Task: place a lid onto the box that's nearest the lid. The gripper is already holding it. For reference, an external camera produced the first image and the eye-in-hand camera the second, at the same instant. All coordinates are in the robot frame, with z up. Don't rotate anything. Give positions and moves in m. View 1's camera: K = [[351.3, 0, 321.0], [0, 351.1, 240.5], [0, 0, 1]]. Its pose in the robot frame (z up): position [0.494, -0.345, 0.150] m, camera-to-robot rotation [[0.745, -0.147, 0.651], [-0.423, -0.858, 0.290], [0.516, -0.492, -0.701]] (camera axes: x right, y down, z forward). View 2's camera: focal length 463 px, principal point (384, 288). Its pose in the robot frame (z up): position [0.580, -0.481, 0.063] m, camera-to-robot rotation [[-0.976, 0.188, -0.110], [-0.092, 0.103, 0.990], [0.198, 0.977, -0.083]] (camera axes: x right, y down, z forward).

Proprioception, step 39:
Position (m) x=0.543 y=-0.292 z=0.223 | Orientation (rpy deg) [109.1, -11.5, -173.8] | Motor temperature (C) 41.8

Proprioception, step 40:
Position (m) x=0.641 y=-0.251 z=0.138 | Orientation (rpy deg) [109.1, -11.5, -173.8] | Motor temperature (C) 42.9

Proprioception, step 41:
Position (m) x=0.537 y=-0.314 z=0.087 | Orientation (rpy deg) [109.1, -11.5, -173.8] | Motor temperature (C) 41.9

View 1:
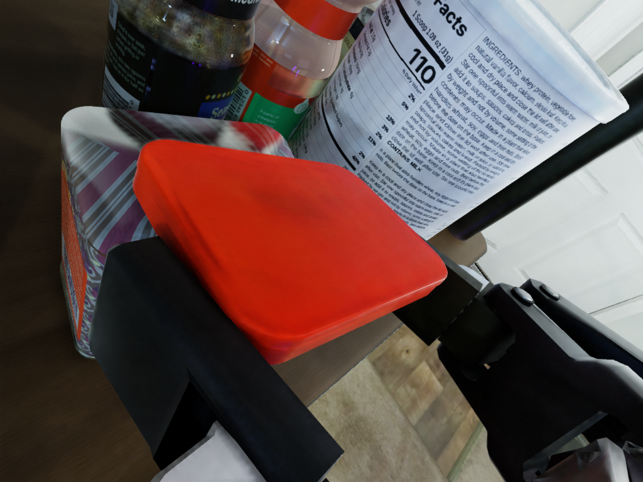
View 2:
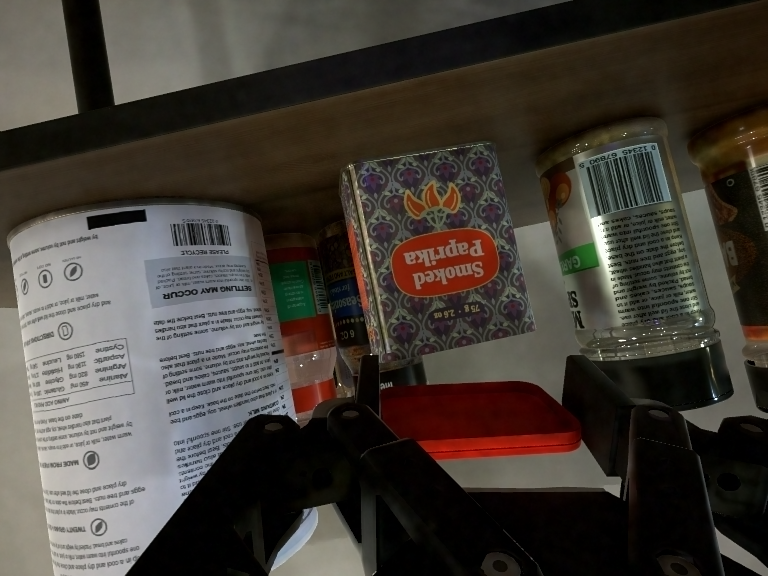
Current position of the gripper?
x=0.537 y=-0.314 z=0.087
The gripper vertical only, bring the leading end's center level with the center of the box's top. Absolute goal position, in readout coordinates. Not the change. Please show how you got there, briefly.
Now at x=0.537 y=-0.314 z=0.087
Move by x=0.000 y=0.000 z=-0.020
x: 0.537 + 0.000 = 0.537
y: -0.314 + 0.000 = -0.314
z: 0.087 - 0.020 = 0.067
So: x=0.537 y=-0.314 z=0.067
